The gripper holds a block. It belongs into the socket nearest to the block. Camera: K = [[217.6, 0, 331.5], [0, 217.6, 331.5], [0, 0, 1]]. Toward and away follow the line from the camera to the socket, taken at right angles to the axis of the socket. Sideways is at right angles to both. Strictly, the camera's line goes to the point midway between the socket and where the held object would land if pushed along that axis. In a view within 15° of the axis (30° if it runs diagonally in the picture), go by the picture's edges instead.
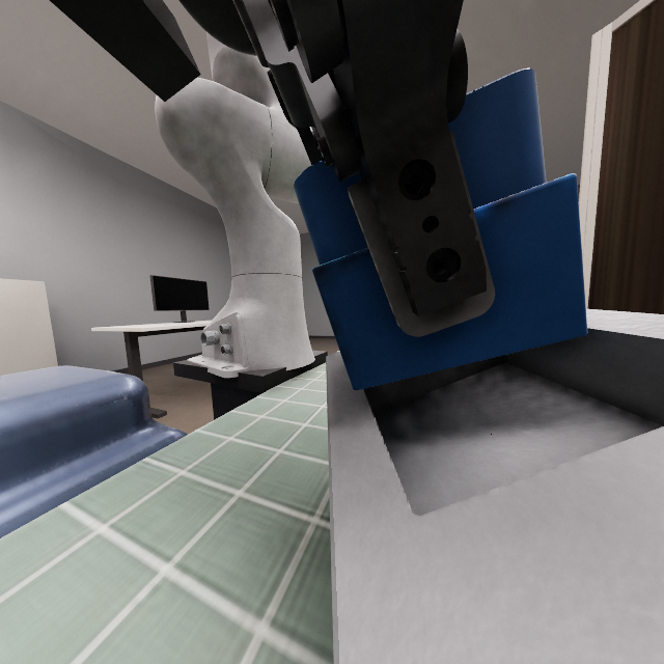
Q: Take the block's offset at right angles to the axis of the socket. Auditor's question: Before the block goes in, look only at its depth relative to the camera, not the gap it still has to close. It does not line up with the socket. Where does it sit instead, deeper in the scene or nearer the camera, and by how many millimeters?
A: Deeper in the scene, 26.6 mm
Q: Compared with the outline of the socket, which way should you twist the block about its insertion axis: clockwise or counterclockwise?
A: Twist it counterclockwise.
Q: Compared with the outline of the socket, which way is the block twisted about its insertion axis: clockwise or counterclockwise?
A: It's twisted clockwise.
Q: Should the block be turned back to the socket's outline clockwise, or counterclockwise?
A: counterclockwise
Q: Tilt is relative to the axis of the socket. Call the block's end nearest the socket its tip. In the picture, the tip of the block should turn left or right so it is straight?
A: right
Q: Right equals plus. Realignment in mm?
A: 10.4 mm
